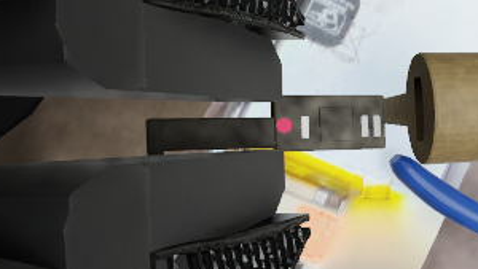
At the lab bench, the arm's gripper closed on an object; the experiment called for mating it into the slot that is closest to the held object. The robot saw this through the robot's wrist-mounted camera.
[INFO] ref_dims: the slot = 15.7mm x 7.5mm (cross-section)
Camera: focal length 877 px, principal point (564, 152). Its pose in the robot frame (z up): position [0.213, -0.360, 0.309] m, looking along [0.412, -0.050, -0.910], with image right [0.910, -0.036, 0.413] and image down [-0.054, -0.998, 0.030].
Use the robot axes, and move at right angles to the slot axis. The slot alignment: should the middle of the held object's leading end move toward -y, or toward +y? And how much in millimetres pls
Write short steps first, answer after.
Move toward the bottom of the picture ≈ -2.8 mm, along [0.00, -1.00, 0.00]
Move away from the viewer ≈ -1.7 mm, along [0.00, 0.00, -1.00]
y: -2.8 × -1.0 + -1.7 × 0.0 = 2.8 mm
Answer: 2.8 mm +y
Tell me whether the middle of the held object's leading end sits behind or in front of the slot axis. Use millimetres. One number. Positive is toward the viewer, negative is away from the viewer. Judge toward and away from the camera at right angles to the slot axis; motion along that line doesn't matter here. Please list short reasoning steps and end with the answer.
Leading end at (382, 121), slot at (419, 109)
Gap along the axis ≈ 8.7 mm
Pushed straight in, it lands at (417, 120)
Its miss has a component of 1.9 px away from the viewer
Scale that way ≈ 1.07 px/mm
Offset = 1.9 / 1.07 = 1.8 mm
Answer: -1.8
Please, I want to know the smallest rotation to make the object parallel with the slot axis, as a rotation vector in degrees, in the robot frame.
[0, -7, 1]
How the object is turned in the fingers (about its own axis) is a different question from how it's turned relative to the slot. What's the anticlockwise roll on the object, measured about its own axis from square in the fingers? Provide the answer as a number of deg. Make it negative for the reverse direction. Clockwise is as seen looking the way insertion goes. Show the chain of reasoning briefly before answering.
Across its leading end, its midline runs from (381, 95) to (383, 148)
Square in the fingers, that would run from (382, 95) to (383, 148)
So it's rolled about 2° anticlockwise
Answer: 2
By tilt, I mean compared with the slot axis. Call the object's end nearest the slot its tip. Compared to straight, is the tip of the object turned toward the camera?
No
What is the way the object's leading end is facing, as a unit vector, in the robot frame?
[0.99, -0.02, -0.12]
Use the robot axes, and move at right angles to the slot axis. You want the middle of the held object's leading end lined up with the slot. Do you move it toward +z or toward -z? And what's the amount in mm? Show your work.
Move toward the bottom of the picture ≈ -2.8 mm, along [0.00, -1.00, 0.00]
Move away from the viewer ≈ -1.7 mm, along [0.00, 0.00, -1.00]
z: -2.8 × 0.0 + -1.7 × -1.0 = 1.7 mm
Answer: 1.7 mm +z
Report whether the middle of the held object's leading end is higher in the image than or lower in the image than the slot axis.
lower
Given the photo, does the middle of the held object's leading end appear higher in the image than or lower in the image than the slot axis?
lower
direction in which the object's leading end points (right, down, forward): [0.86, -0.03, 0.52]
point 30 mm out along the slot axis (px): (292, 113)
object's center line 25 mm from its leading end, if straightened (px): (275, 126)
